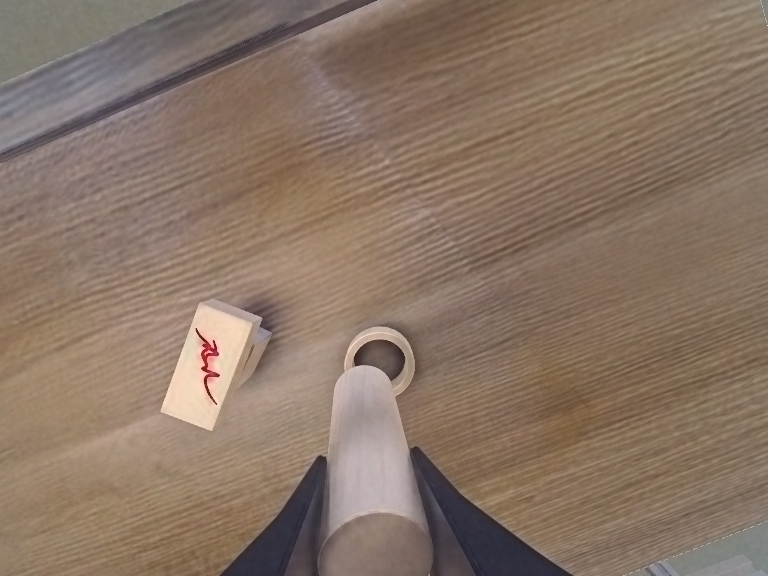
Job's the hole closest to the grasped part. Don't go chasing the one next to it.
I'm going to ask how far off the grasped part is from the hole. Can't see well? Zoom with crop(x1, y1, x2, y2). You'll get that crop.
crop(220, 276, 520, 576)
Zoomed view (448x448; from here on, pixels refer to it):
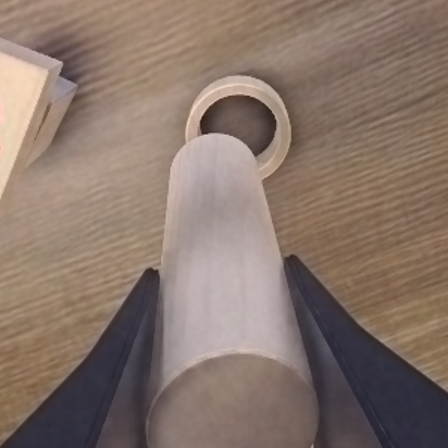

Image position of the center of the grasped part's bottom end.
(214, 174)

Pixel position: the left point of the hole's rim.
(195, 133)

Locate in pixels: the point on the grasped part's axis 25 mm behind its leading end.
(217, 215)

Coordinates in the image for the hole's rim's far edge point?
(235, 176)

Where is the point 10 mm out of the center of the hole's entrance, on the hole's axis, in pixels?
(238, 144)

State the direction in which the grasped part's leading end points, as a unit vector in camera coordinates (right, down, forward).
[-0.09, -0.18, 0.98]

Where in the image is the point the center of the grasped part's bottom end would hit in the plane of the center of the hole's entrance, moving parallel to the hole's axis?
(217, 144)

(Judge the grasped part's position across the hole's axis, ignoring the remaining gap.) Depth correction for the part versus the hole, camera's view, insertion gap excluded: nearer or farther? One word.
nearer

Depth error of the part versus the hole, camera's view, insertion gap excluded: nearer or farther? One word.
farther

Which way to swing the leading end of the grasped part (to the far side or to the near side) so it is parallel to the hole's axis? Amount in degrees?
4° to the far side

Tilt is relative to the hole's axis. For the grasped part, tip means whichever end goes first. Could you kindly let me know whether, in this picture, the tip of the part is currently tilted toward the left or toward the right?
The tip is tilted toward the left.
